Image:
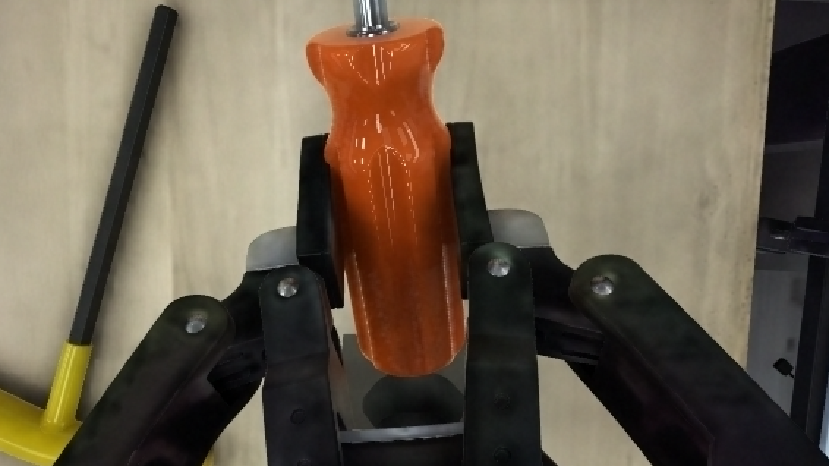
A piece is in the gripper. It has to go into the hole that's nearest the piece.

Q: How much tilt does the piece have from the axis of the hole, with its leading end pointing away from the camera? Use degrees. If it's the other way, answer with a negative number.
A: 1
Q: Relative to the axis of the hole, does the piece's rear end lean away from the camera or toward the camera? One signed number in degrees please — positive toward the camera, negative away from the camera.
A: 1
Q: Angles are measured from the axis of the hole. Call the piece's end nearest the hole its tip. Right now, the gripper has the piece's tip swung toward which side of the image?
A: Right
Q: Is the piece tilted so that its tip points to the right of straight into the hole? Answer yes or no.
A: yes
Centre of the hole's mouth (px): (414, 403)
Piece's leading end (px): (413, 348)
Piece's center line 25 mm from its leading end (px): (403, 272)
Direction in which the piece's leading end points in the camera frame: [0.12, 0.86, 0.50]
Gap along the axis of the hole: 20.1 mm
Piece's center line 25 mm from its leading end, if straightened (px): (412, 271)
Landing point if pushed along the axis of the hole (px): (413, 403)
